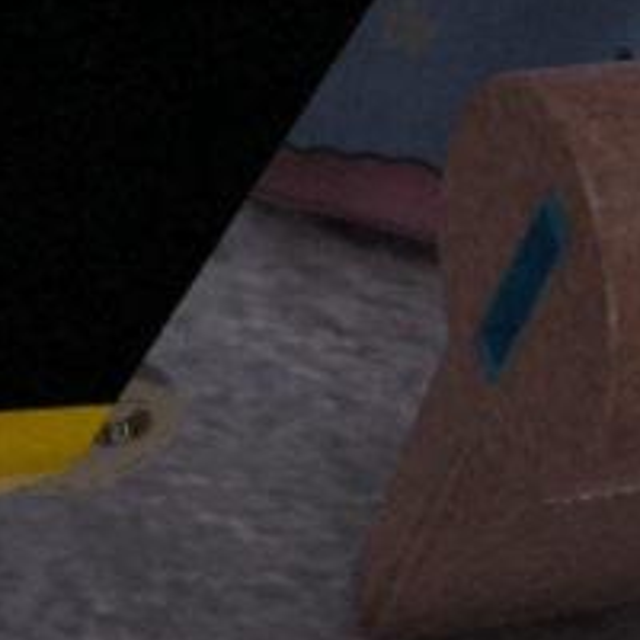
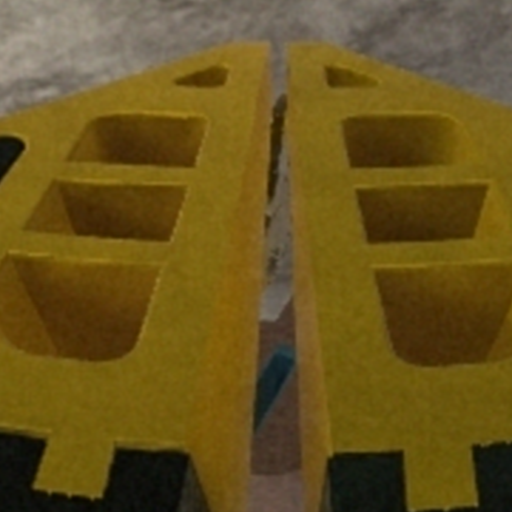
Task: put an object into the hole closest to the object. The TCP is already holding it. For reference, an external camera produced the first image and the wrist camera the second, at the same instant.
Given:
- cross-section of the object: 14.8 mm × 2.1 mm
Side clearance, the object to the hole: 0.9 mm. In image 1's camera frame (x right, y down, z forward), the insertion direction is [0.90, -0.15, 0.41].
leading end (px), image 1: (177, 398)
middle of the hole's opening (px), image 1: (519, 290)
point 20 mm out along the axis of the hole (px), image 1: (253, 324)
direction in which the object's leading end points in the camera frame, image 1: [0.94, -0.27, 0.18]
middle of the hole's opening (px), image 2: (263, 393)
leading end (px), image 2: (263, 283)
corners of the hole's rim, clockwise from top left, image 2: (275, 352), (296, 360), (251, 438), (228, 428)
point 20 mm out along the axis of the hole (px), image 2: (260, 333)
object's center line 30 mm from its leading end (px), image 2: (285, 106)
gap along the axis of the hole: 25.0 mm
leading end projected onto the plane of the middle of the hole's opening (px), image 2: (267, 364)
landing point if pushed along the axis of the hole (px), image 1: (507, 353)

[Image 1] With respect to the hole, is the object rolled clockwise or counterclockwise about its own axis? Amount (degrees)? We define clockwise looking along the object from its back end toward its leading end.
counterclockwise, 4°

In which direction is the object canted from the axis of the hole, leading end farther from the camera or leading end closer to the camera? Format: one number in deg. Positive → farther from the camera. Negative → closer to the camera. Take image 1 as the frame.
-13

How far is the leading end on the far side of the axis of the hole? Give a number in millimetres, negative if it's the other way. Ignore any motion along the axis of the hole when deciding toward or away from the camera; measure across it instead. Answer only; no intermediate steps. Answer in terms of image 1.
3.8

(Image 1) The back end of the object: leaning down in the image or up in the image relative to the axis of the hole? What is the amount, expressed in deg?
down, 8°

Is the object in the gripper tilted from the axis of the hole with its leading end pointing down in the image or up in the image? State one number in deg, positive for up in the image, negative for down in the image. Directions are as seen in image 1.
8

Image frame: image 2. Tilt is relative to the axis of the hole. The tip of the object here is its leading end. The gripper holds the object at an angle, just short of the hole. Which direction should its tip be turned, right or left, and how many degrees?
Right, 7 degrees

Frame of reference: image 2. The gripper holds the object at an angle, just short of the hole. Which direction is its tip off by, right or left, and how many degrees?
Left, 7 degrees

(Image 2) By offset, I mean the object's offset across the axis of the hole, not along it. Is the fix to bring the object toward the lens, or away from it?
Toward the lens, 5.7 mm.

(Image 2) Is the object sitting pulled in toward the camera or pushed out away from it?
Pushed out away from the camera, 5.7 mm.

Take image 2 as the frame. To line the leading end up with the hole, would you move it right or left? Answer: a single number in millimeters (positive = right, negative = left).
-0.8
